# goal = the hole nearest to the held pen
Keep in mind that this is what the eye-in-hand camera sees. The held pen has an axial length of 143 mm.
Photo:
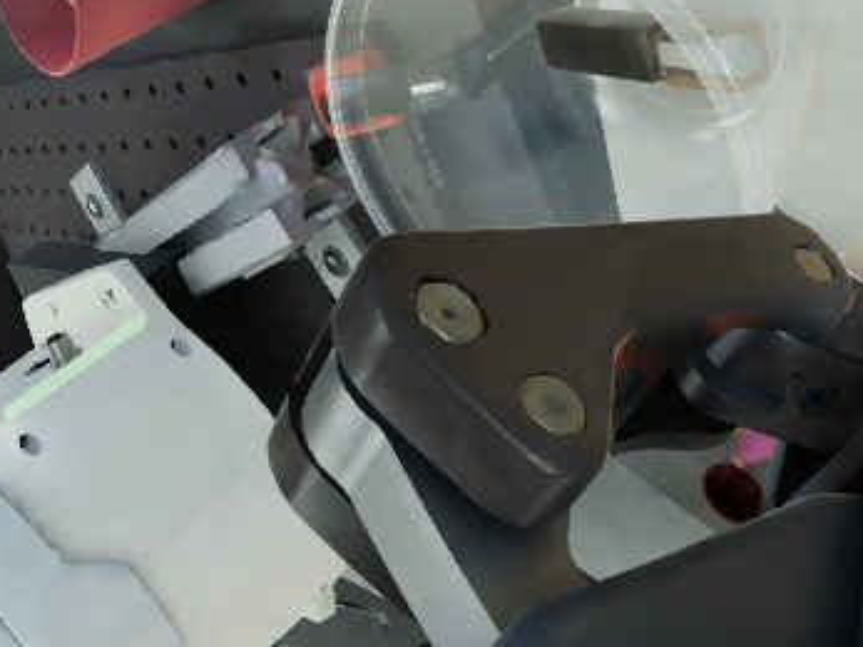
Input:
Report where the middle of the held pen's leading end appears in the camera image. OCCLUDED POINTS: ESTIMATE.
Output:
(738, 461)

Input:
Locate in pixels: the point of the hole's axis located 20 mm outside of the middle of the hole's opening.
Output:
(791, 449)

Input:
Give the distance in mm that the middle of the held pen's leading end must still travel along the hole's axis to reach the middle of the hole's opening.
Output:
3.4 mm

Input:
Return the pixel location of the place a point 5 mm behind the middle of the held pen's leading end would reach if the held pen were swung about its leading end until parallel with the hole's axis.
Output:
(751, 450)

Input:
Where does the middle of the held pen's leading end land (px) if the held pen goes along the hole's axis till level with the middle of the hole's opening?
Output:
(729, 469)

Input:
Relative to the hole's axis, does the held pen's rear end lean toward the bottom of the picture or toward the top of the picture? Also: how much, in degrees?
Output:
Up, 2°

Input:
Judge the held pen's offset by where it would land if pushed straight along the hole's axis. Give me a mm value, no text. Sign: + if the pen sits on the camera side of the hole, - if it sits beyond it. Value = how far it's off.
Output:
-3.0
